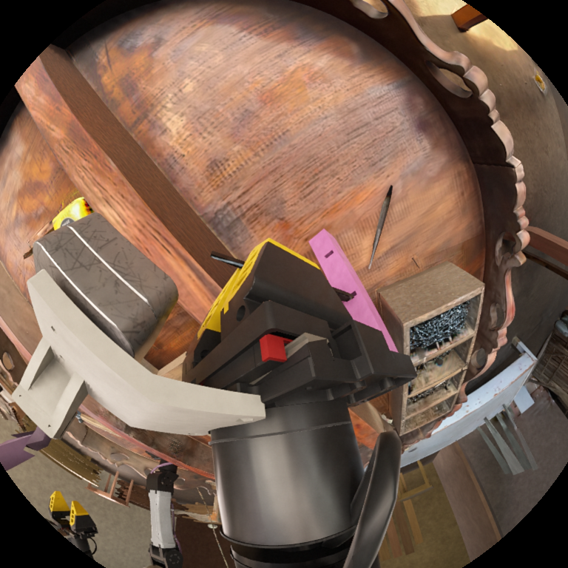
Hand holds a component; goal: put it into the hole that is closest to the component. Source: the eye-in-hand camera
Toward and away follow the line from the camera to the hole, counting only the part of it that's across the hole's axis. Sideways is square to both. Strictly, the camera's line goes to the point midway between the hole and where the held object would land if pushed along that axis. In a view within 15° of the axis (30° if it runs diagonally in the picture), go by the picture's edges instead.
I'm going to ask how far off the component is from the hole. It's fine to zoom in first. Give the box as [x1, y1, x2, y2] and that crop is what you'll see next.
[290, 250, 390, 350]
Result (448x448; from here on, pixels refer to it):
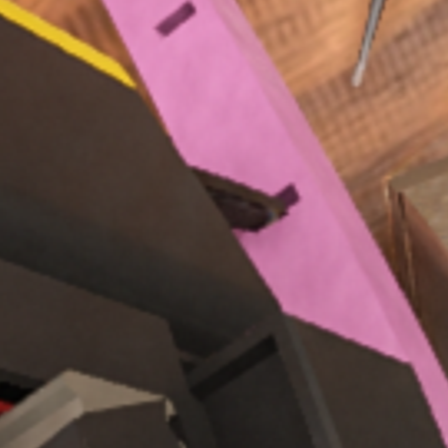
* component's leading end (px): (269, 216)
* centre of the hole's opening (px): (275, 205)
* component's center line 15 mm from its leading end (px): (230, 205)
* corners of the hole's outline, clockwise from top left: (248, 211), (292, 181), (302, 199), (258, 230)
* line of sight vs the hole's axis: 30°
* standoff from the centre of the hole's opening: 0.001 m
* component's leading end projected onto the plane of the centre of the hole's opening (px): (271, 217)
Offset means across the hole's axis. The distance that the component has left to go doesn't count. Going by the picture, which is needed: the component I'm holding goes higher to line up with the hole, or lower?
higher
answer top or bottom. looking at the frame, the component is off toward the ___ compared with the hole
bottom
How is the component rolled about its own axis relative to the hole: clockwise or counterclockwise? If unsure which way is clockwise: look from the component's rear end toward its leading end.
clockwise
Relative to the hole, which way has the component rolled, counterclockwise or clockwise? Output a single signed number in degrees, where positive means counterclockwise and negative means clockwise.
-8
